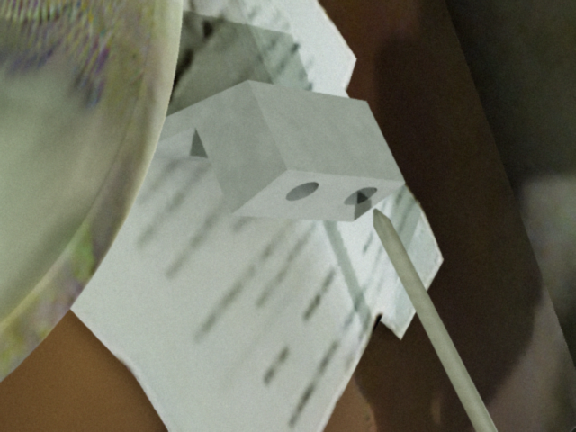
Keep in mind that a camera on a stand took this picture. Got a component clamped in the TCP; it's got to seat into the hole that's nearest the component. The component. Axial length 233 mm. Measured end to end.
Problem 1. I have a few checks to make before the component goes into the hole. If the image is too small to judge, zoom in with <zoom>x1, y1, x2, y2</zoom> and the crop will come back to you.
<zoom>290, 130, 430, 270</zoom>
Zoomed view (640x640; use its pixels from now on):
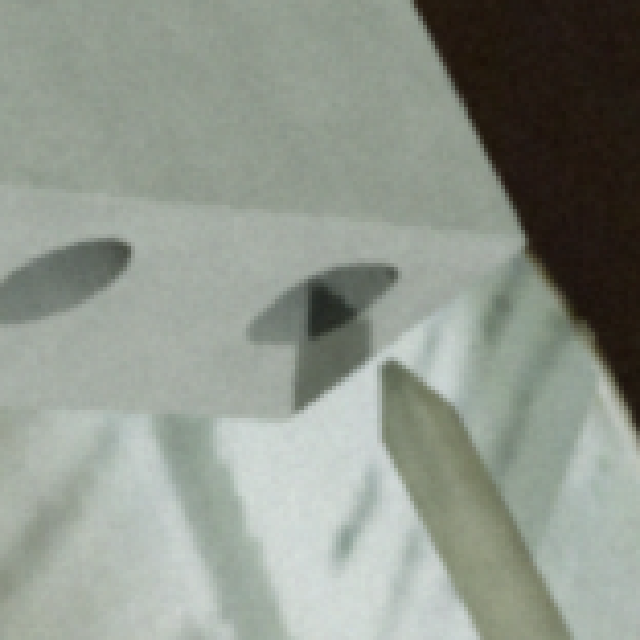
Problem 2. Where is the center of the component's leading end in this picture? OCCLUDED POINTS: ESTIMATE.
(387, 361)
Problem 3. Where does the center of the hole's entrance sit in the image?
(322, 304)
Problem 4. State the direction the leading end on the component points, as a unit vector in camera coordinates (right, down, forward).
[-0.40, -0.84, 0.37]
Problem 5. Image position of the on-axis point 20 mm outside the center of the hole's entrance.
(436, 550)
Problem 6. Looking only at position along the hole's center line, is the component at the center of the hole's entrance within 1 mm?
No
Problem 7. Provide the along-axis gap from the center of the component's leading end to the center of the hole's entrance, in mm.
7 mm
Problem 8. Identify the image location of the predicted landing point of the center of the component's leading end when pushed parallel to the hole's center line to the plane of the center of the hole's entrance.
(345, 273)
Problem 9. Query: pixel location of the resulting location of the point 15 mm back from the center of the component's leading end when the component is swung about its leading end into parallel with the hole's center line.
(474, 549)
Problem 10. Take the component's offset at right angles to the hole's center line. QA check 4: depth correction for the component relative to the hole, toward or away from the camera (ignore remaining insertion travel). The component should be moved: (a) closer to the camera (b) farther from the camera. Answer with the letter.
b
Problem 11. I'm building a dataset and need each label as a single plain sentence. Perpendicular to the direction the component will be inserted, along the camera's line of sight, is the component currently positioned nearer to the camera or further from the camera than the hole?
It is positioned nearer to the camera.
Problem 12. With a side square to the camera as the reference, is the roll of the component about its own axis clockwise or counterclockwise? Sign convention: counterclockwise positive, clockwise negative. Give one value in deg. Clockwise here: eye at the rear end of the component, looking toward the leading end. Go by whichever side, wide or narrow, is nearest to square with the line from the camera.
31.6
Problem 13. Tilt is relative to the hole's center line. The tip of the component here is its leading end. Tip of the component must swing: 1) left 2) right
2
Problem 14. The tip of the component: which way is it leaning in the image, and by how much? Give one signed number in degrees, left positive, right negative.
1.7°
